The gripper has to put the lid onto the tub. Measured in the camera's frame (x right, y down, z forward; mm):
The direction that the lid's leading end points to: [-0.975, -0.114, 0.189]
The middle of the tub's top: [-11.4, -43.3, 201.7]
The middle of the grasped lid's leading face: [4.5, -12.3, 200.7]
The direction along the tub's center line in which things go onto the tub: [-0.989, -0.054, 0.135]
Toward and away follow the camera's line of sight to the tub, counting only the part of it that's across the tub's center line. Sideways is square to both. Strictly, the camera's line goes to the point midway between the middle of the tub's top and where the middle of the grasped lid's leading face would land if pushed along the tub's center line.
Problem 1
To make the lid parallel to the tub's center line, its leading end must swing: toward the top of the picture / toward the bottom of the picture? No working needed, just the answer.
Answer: down

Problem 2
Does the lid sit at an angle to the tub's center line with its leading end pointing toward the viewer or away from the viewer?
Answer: away

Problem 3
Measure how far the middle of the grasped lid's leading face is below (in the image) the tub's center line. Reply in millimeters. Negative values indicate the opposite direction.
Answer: +30
